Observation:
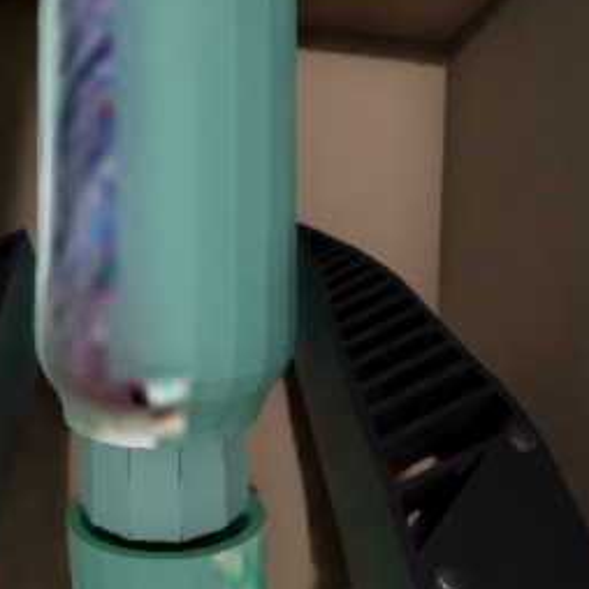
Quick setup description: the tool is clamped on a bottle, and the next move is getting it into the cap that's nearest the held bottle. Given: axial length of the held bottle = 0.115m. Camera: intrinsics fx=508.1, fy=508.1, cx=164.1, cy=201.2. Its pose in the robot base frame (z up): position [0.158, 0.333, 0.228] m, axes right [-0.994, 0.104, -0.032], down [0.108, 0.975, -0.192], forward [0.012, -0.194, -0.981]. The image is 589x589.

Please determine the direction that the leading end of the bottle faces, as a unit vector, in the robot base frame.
[0.08, 0.99, -0.15]
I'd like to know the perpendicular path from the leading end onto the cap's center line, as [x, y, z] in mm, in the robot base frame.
[-0.2, 0.0, 0.1]
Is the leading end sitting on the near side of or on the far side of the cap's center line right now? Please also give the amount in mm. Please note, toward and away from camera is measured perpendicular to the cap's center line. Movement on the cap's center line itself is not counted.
Far side, 0.1 mm
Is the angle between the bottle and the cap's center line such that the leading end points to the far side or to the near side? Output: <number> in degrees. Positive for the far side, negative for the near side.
7
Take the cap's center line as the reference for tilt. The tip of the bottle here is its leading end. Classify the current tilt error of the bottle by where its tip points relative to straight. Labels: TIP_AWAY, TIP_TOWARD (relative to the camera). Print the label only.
TIP_AWAY
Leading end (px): [164, 490]
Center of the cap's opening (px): [165, 507]
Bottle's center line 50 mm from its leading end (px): [159, 246]
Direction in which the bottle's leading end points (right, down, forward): [0.02, 1.00, -0.05]
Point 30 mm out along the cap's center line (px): [163, 355]
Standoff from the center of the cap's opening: 3.1 mm
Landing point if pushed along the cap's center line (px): [164, 506]
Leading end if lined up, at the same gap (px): [165, 490]
